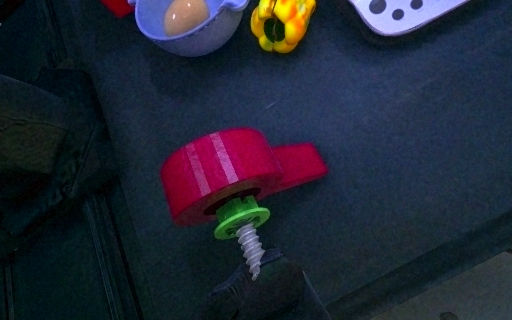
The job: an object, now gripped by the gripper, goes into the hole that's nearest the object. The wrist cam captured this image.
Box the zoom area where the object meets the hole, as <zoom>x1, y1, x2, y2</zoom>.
<zoom>190, 160, 310, 280</zoom>
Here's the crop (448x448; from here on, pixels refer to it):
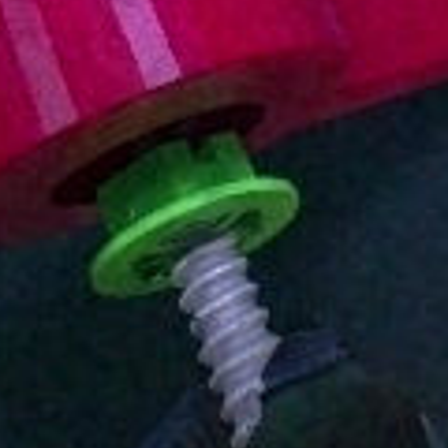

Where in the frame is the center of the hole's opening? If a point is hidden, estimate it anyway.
[161, 157]

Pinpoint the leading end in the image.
[172, 173]

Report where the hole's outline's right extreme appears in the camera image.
[266, 112]

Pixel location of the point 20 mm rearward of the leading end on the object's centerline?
[217, 289]

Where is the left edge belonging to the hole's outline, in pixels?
[51, 204]

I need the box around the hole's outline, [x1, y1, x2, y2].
[49, 103, 266, 207]

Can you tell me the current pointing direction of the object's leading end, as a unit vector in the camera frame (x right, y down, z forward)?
[-0.39, -0.77, 0.50]

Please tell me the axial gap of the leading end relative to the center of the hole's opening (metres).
0.003

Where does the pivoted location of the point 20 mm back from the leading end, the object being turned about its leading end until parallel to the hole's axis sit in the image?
[219, 292]

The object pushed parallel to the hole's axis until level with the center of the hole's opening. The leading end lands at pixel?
[165, 157]

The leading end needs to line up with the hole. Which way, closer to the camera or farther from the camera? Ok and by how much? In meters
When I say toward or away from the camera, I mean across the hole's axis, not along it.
Unclear from this view: somewhere between 0.011 m closer and 0.001 m farther. A closer look or another angle would help.

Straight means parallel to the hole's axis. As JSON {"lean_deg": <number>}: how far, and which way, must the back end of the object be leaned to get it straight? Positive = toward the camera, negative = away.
{"lean_deg": -10}

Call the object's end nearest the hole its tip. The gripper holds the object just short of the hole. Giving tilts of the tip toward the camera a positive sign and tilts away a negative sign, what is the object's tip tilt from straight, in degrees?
-10°
